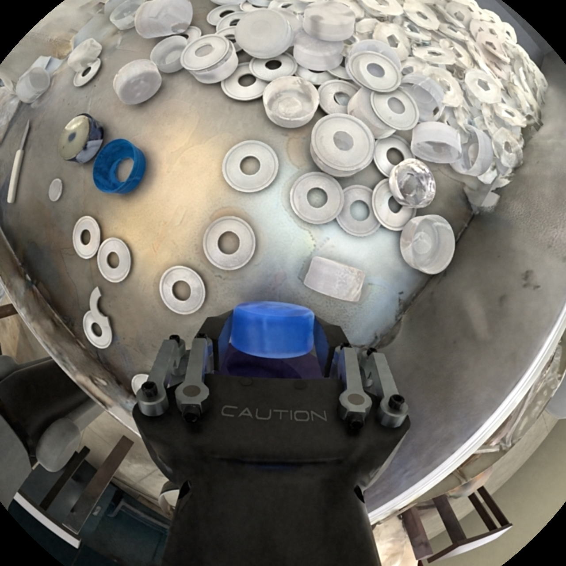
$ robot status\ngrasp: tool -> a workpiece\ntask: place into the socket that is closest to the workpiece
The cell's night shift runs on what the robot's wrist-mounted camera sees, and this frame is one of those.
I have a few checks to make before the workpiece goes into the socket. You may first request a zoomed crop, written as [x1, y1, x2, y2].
[140, 270, 320, 450]
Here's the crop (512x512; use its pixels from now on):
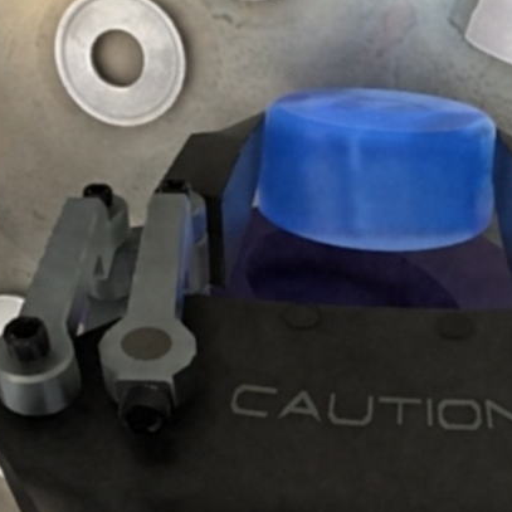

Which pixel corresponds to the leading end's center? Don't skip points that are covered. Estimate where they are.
(374, 205)

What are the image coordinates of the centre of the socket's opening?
(357, 291)

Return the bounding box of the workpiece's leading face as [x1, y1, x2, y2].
[256, 171, 490, 251]

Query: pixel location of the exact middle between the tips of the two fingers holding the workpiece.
(379, 127)

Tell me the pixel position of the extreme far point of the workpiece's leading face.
(390, 174)

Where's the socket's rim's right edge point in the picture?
(465, 331)

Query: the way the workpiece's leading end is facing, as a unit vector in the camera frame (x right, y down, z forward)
[-0.08, 0.99, 0.09]

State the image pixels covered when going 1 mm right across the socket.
3.9

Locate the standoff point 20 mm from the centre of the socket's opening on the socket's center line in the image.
(383, 227)

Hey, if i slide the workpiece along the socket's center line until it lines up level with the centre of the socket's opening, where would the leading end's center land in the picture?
(343, 281)

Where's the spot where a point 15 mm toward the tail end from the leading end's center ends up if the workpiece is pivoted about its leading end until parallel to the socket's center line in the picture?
(395, 153)

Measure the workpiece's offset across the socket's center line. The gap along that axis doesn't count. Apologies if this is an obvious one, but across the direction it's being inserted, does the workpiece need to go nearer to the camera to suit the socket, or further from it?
nearer

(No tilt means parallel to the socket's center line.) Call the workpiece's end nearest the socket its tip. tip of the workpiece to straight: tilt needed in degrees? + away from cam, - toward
+3°

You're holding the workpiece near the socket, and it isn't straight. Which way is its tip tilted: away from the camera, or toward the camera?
toward

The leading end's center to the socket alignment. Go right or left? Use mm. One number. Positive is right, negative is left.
4.2

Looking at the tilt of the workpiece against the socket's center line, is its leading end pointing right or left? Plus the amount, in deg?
16° right

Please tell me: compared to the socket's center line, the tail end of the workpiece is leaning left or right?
Left
